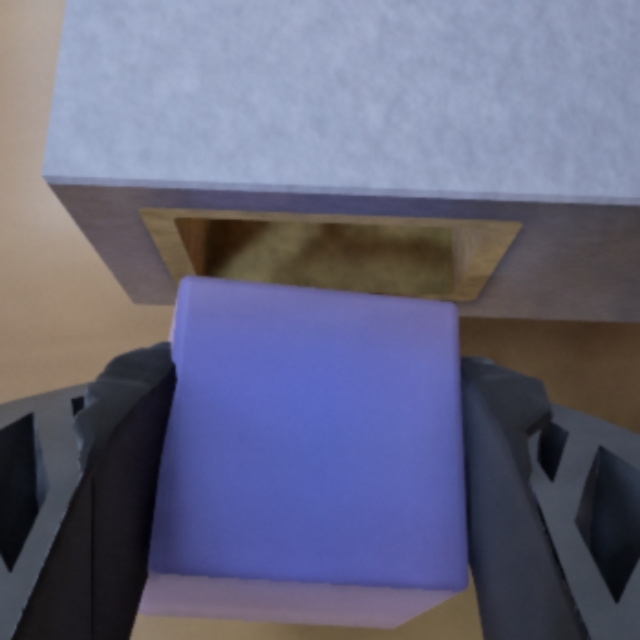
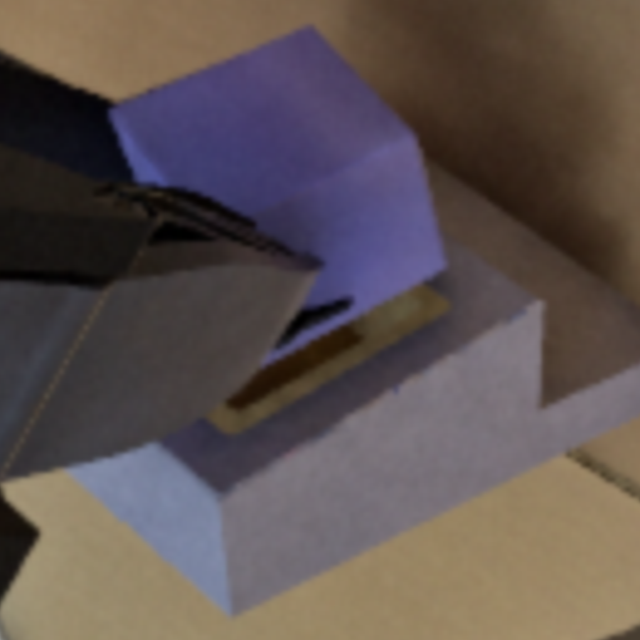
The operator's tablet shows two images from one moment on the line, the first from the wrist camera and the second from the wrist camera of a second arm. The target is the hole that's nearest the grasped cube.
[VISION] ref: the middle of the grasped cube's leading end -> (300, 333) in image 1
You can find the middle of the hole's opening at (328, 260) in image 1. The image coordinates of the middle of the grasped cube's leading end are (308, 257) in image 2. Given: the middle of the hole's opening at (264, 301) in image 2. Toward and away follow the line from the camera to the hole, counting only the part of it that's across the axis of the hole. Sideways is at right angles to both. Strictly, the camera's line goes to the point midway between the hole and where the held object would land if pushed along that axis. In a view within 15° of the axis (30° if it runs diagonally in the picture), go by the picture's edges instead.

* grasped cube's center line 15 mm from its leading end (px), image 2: (285, 189)
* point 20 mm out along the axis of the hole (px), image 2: (255, 199)
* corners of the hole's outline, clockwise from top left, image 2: (94, 297), (288, 204), (424, 305), (236, 413)
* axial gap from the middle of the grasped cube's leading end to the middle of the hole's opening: 7.3 mm
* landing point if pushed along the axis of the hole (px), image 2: (310, 293)
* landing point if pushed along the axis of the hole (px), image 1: (303, 271)
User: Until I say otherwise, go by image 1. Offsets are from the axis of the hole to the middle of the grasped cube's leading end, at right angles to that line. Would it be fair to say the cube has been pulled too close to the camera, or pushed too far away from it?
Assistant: pushed
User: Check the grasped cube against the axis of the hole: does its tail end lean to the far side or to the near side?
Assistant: near side
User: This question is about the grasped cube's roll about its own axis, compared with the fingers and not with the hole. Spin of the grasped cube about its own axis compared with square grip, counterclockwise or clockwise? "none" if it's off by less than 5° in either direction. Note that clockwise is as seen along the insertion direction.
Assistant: clockwise
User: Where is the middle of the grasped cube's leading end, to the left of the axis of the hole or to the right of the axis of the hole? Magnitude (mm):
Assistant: 2.8 mm left
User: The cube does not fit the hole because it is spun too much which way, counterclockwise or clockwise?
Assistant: clockwise
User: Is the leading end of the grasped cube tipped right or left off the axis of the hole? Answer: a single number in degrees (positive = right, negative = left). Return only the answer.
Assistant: -0.3
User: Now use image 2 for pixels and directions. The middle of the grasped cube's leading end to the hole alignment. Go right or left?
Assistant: left
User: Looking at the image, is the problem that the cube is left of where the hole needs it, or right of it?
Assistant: It's right of it.
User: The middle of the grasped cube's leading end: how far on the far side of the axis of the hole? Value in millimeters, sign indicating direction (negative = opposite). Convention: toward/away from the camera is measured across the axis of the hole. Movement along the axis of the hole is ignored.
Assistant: 0.5
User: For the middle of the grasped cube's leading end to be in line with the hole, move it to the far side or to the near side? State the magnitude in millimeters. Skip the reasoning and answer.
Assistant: 0.5 mm to the near side
